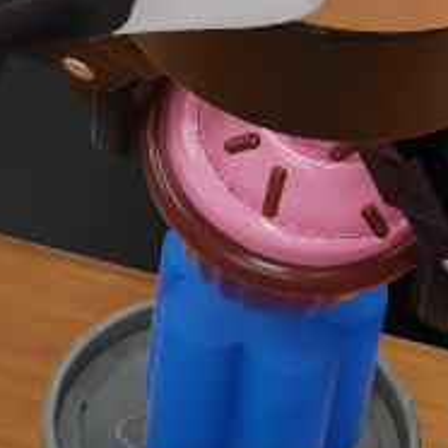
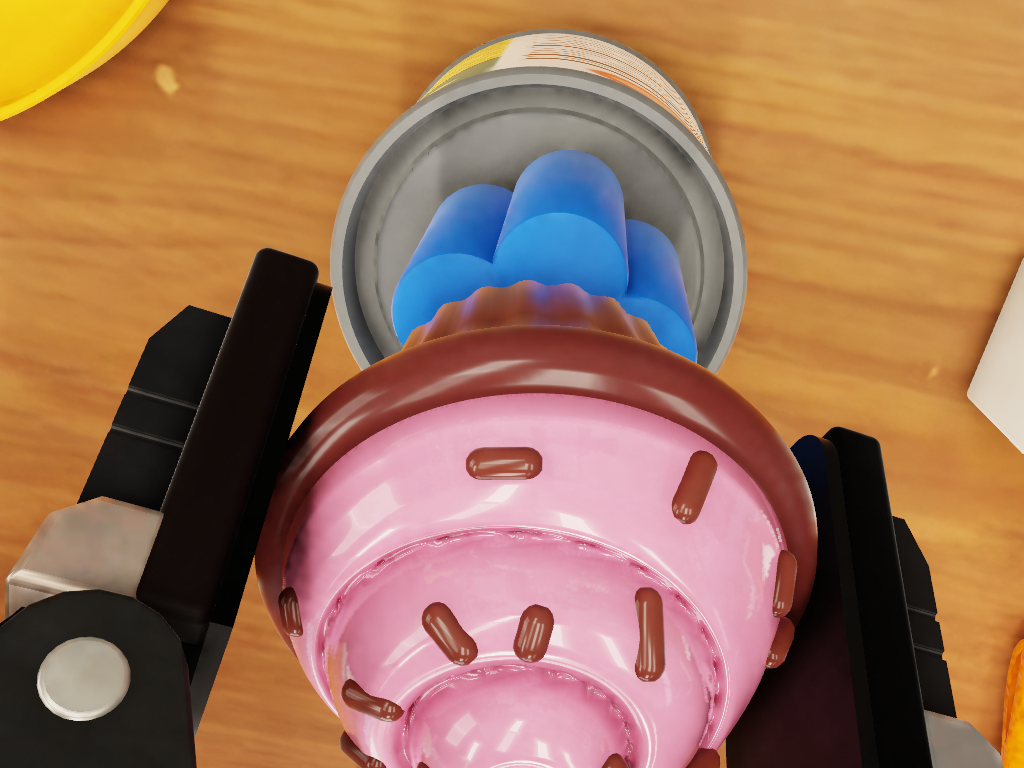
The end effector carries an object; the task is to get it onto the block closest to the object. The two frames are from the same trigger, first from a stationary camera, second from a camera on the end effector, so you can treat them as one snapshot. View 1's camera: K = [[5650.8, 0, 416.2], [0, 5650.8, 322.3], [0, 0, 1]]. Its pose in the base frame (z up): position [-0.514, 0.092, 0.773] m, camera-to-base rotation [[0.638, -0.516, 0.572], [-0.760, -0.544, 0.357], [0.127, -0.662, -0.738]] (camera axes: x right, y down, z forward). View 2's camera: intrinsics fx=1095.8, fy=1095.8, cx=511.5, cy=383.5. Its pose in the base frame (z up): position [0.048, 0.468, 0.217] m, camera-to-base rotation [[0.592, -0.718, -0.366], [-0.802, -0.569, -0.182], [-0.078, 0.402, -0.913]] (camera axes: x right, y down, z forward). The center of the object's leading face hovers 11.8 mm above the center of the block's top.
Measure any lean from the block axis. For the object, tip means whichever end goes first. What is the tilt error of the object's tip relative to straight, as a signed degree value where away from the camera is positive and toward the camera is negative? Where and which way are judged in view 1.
+11.5°
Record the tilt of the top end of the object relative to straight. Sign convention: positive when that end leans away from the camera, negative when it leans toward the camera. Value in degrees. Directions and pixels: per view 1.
-11.5°
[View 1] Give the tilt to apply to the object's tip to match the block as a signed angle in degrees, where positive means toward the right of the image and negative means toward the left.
+4.2°
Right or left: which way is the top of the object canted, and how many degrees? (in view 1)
Right, 4.2 degrees
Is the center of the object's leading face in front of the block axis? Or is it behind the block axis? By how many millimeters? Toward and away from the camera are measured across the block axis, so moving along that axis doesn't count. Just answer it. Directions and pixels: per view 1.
0.0 mm
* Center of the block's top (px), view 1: (269, 281)
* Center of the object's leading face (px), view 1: (279, 232)
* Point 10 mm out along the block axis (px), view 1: (275, 239)
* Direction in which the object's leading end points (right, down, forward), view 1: [-0.18, 0.49, 0.85]
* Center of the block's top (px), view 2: (536, 363)
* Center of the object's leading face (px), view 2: (533, 403)
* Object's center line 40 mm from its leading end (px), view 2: (535, 689)
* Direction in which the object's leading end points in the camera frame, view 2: [0.01, -0.58, 0.82]
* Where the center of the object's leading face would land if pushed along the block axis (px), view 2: (539, 363)
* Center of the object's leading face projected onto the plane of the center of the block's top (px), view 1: (271, 281)
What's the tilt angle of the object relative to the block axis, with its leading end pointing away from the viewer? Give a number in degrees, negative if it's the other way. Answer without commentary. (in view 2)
-11.1
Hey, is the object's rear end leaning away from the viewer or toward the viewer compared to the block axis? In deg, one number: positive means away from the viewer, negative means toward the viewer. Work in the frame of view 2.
11.1
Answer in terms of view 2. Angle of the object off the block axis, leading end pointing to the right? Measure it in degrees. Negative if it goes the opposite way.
-5.2
